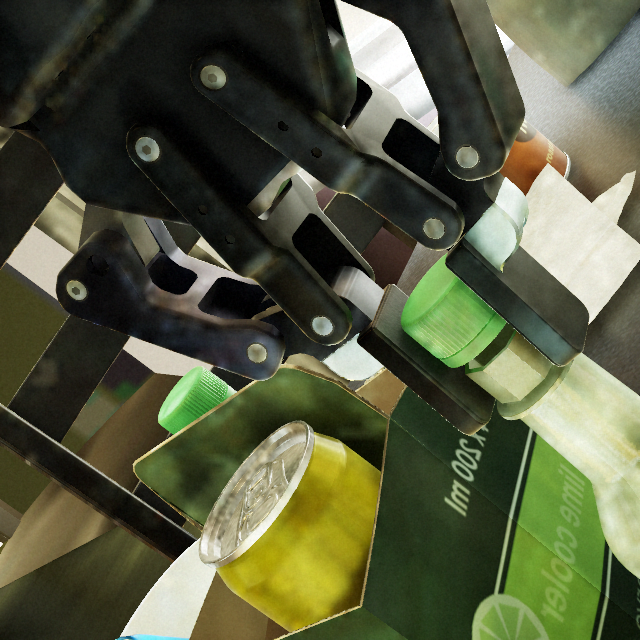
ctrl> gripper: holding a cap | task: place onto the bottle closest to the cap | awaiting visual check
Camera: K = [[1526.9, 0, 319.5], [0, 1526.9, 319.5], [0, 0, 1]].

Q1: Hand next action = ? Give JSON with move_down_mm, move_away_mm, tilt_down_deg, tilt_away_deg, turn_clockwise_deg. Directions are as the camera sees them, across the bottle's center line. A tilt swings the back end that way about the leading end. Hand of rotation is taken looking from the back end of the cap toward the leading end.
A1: {"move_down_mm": 1.3, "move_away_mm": -1.6, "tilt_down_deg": 0, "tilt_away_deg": -3, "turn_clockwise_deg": 0}
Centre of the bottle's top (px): (493, 338)
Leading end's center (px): (483, 324)
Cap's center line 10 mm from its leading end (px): (452, 298)
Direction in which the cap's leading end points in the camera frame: [0.76, 0.60, 0.23]
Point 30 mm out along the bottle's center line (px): (399, 262)
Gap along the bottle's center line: 3.6 mm
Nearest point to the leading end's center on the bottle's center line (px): (482, 329)
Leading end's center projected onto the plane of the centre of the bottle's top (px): (494, 333)
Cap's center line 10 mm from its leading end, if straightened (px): (452, 299)
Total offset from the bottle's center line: 2.0 mm
